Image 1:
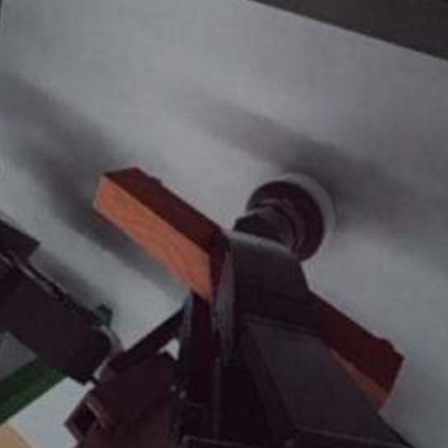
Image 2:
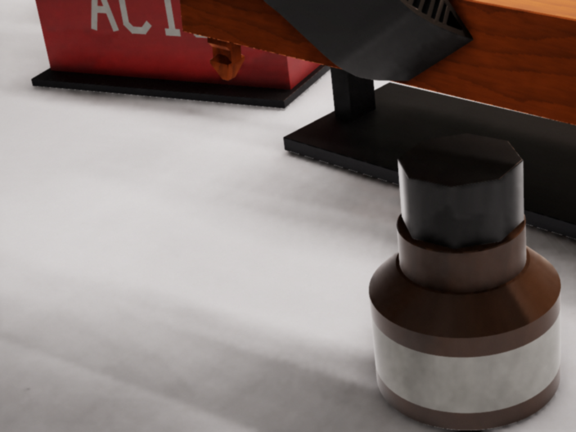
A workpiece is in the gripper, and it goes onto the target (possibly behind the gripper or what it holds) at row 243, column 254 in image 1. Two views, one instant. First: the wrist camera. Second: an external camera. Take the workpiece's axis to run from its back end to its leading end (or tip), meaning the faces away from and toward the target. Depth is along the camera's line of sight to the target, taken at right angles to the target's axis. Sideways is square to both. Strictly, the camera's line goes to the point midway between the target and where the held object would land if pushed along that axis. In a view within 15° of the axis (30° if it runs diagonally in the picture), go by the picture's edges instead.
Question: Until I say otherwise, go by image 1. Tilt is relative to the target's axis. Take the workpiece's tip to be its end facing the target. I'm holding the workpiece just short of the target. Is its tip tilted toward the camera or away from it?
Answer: Toward the camera.
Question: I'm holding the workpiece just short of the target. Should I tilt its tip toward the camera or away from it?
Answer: Away from the camera.
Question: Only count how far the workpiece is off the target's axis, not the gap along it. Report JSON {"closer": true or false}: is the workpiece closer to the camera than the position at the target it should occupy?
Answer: {"closer": true}
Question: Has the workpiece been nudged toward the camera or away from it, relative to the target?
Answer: Toward it
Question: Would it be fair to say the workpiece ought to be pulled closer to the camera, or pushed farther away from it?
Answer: pushed
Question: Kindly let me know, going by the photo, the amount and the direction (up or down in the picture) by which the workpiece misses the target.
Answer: Down, 4 mm
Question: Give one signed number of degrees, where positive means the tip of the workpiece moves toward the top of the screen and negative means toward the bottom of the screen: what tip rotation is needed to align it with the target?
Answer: 3.6
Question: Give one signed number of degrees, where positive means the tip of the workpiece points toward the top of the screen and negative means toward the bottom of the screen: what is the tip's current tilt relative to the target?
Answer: -3.6
